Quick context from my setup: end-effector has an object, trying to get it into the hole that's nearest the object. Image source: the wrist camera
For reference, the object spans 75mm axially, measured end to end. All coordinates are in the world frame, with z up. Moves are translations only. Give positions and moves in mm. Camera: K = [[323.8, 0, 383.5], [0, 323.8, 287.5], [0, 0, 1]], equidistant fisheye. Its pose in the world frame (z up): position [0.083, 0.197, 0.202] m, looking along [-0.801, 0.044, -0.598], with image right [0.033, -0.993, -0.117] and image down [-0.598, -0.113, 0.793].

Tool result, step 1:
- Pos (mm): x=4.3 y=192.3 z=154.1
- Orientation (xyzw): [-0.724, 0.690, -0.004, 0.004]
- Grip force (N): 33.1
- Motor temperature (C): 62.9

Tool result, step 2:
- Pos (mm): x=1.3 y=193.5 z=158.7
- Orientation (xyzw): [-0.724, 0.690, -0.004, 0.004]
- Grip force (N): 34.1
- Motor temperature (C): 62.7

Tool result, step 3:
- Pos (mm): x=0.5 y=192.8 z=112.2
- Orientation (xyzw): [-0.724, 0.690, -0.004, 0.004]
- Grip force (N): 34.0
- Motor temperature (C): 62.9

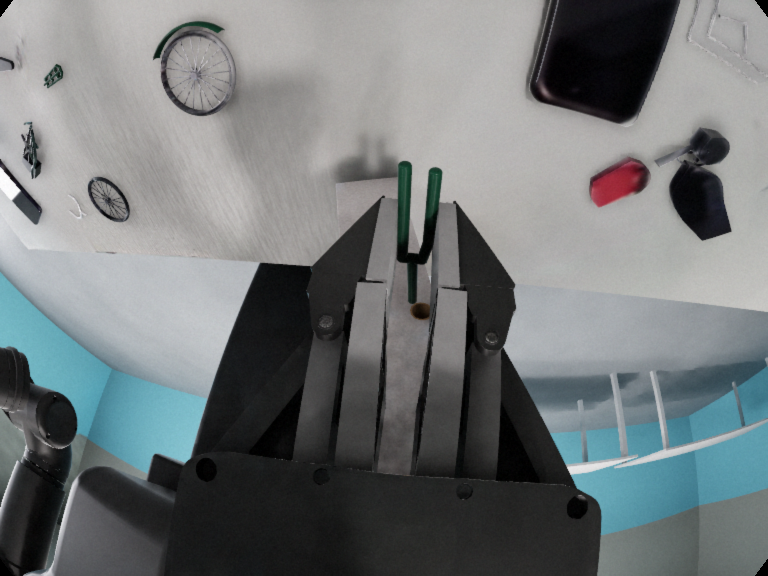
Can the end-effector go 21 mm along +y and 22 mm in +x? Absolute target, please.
x=22.5 y=213.8 z=112.2
